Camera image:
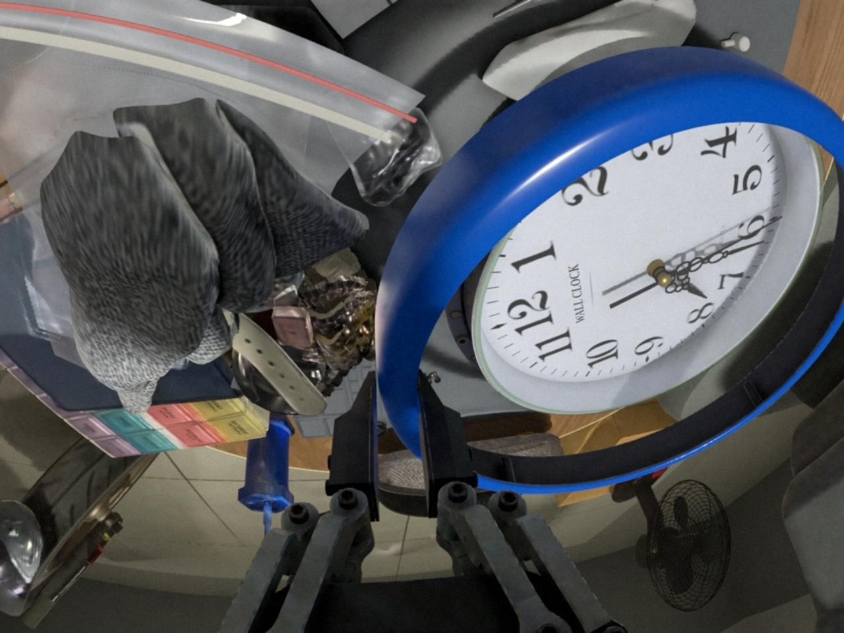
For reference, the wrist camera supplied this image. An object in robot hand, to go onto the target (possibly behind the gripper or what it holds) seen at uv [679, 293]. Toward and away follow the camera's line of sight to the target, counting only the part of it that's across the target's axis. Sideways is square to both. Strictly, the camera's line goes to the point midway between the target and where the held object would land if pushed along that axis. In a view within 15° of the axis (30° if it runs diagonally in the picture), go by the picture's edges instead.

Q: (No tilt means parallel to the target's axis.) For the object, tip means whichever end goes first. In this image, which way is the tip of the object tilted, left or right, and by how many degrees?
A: Right, 1.7 degrees

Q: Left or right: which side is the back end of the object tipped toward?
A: Left

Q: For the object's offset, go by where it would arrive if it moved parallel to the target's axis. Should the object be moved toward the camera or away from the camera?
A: away from the camera

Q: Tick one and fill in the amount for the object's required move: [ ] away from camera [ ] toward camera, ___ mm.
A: Away from camera, 22.8 mm

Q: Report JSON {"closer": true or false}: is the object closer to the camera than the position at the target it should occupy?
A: {"closer": true}

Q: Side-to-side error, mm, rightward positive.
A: -21.8 mm

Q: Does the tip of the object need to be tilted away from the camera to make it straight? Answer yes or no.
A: no

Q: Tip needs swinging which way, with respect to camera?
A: Toward the camera.

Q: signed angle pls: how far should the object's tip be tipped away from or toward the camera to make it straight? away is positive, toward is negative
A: -4.1°
